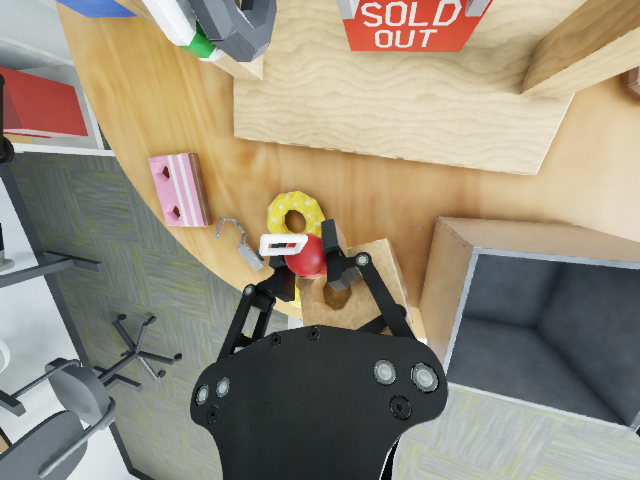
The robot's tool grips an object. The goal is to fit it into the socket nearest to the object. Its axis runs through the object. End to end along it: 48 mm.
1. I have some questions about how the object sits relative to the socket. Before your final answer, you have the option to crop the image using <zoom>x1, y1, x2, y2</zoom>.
<zoom>210, 190, 380, 360</zoom>
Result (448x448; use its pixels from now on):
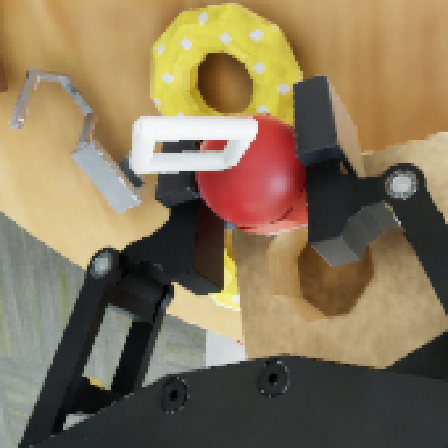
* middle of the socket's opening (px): (318, 261)
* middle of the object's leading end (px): (280, 179)
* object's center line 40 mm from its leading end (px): (173, 139)
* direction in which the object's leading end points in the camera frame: [0.38, 0.23, 0.89]
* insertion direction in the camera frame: [0.36, 0.30, 0.88]
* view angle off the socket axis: 19°
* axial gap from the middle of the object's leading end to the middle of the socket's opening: 7.5 mm
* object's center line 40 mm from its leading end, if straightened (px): (181, 120)
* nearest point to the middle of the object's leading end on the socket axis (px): (306, 258)
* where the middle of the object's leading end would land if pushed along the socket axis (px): (292, 187)
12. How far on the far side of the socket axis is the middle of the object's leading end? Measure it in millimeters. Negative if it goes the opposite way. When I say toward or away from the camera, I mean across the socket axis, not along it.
12.8
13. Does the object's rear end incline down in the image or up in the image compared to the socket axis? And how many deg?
down, 4°
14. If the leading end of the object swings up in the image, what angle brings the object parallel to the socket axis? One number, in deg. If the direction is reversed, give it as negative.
-4
